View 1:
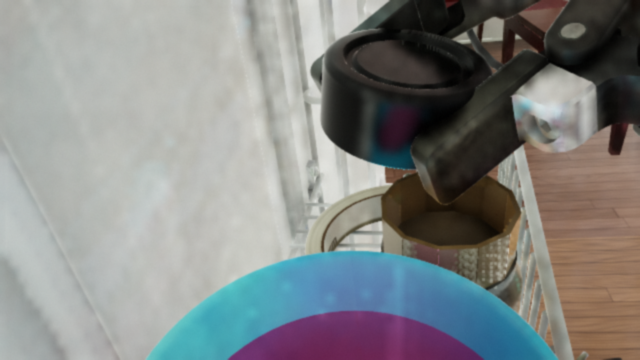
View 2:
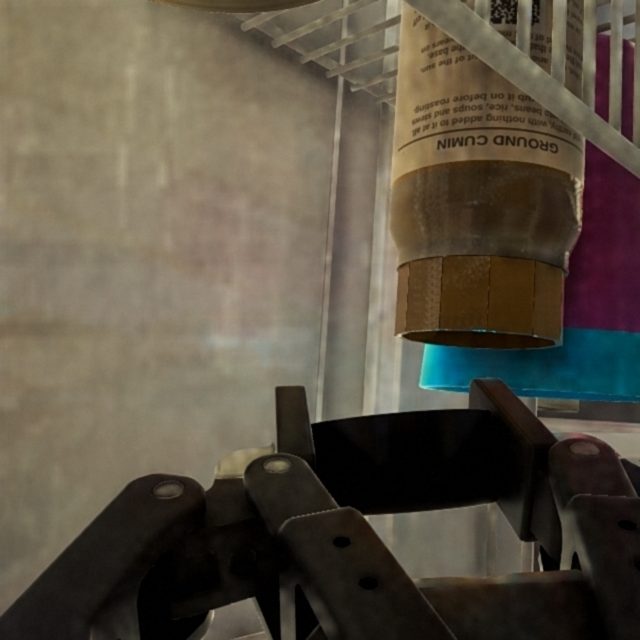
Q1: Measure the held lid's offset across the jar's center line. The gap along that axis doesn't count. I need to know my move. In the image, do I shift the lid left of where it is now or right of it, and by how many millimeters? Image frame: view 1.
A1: Right of it, 13.8 mm
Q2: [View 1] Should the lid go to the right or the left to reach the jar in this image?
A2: The right
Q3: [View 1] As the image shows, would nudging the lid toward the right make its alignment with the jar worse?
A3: No
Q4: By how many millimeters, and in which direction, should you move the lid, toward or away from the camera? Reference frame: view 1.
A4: 11.5 mm toward the camera
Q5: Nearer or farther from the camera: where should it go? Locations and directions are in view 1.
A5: nearer
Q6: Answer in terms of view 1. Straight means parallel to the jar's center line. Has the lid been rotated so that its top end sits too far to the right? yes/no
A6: yes
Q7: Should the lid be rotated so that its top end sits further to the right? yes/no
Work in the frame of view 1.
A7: no
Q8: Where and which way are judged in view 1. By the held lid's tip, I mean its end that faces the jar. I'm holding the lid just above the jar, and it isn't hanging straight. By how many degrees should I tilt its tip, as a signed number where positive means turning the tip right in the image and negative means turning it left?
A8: 10.5°
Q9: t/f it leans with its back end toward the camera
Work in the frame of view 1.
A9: true
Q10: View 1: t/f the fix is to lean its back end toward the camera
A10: false
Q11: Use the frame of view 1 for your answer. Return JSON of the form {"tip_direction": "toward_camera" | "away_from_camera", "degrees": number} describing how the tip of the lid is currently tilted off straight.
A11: {"tip_direction": "away_from_camera", "degrees": 2.3}
